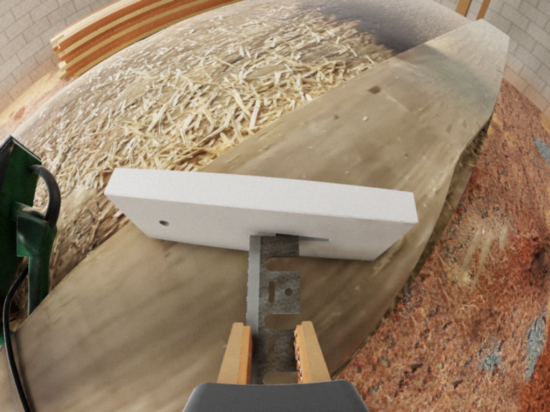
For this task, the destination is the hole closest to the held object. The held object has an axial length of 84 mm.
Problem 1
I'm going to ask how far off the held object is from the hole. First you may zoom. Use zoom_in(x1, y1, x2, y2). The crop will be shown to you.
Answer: zoom_in(120, 152, 380, 412)
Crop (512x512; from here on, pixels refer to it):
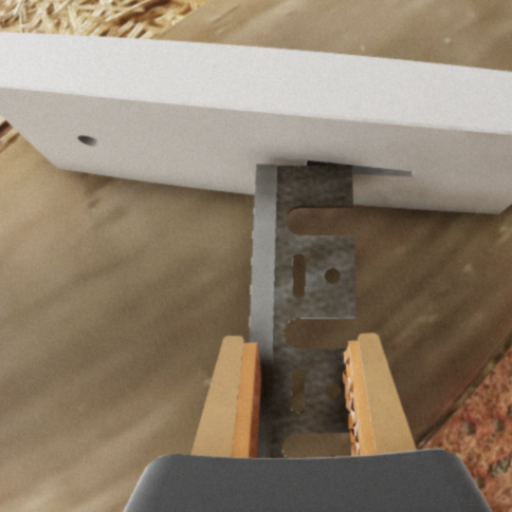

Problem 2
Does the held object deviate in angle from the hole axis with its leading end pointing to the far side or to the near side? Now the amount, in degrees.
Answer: 0°

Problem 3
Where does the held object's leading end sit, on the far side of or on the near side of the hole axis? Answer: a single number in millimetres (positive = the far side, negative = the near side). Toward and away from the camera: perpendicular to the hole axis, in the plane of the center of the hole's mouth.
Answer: -6.0

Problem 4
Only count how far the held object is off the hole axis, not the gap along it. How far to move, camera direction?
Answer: 6.0 mm away from the camera.

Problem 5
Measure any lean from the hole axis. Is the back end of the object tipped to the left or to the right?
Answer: right

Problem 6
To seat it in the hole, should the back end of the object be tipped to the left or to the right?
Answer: left
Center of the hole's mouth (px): (359, 170)
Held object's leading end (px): (303, 166)
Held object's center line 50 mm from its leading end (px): (302, 366)
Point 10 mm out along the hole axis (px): (357, 205)
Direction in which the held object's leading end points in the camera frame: [0.01, -0.88, 0.48]
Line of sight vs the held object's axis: 68°
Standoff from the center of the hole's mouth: 2.6 mm
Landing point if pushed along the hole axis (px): (304, 157)
